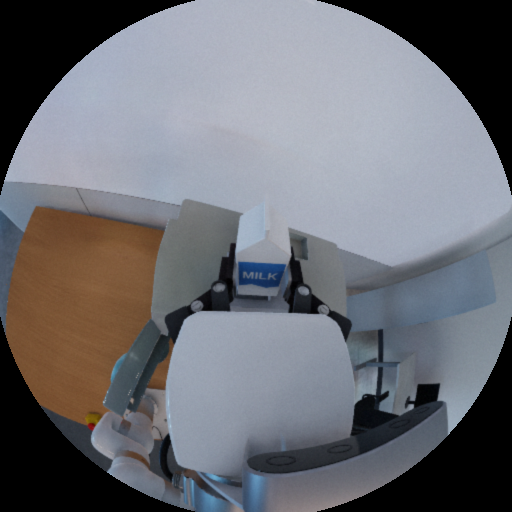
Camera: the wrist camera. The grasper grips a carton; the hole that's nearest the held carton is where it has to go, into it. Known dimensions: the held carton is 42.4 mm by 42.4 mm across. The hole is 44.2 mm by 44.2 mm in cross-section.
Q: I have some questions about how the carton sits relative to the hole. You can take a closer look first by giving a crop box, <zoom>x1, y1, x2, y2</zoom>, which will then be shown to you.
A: <zoom>210, 200, 350, 340</zoom>
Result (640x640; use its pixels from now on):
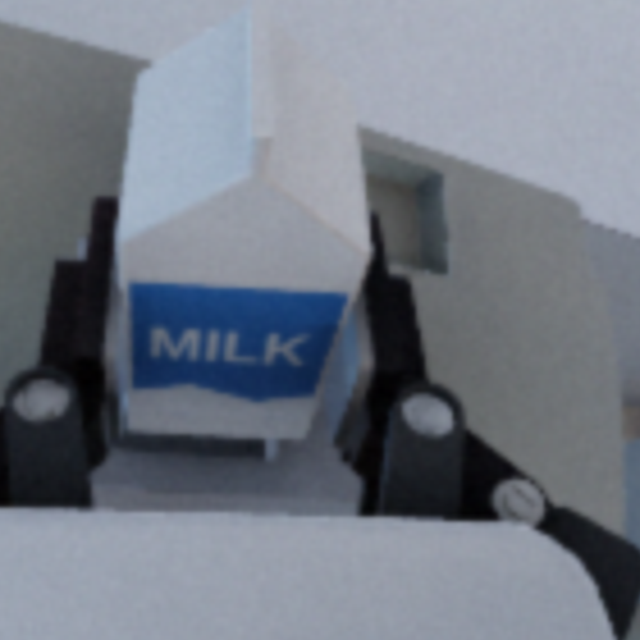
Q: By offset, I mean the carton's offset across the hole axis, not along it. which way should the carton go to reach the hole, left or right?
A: left
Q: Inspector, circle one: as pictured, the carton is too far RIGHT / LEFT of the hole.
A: Right
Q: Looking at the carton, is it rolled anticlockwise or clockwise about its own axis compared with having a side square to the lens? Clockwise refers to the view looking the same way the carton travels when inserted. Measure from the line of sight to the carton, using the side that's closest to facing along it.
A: Anticlockwise
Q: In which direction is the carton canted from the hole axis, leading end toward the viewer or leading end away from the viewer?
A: Toward
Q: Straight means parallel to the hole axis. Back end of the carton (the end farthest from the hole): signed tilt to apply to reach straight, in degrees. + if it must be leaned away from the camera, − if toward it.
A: -5°
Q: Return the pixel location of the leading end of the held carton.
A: (218, 360)
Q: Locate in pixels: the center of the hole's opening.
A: (193, 374)
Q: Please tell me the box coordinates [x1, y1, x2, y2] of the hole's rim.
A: [99, 293, 278, 459]
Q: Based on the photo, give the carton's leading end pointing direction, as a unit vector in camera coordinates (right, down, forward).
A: [-0.06, 0.60, 0.80]
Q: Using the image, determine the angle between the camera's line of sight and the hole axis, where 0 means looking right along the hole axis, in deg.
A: 24
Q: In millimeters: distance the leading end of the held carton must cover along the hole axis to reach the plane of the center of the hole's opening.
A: Hard to tell at this size: about 0 to 19 mm. A closer look would settle it.
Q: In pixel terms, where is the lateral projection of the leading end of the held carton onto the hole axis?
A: (194, 356)
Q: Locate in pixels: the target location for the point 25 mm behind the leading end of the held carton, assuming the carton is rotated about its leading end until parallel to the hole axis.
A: (225, 312)
